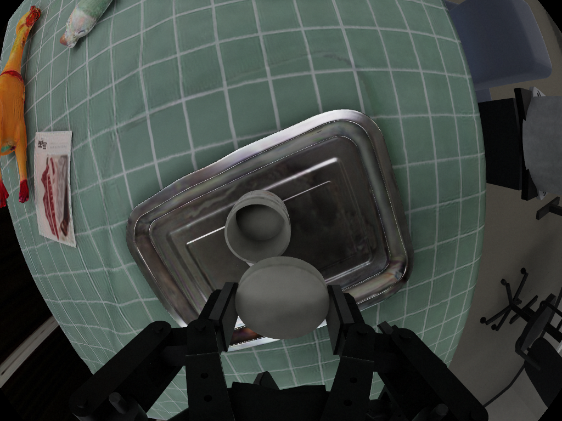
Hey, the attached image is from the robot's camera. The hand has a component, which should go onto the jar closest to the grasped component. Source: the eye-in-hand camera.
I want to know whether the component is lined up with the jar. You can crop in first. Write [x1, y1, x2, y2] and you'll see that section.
[190, 180, 380, 370]
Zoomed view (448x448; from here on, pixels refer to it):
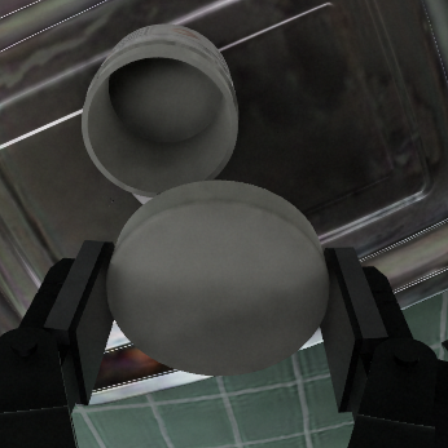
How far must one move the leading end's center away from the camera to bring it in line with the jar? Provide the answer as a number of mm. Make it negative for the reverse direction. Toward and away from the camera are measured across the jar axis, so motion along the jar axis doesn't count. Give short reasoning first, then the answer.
Leading end at [218, 273], jar at [159, 128]
Gap along the axis ≈ 34.6 mm
Pushed straight on, it lands at [213, 209]
Its miss has a component of 80.4 px further from the camera
Scale that way ≈ 3.03 px/mm
Offset = 80.4 / 3.03 = 26.5 mm
So: -26.5
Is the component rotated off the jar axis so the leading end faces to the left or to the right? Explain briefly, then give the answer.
Leading end at [218, 273]
10 mm back along its center line: [217, 297]
If it were straight, that would be at [220, 297]
The difference has a component of 2.9 px to the left
At about 4.24 px/mm, that's 2.9 / 4.24 = 0.7 mm
Its tail end leans asin(0.7 / 10) = 4° that way, so its leading end points to the right
So: Right
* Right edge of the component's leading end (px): [323, 275]
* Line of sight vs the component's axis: 35°
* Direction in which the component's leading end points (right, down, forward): [0.03, -0.24, 0.97]
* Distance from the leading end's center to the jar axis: 31.2 mm
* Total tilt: 4°
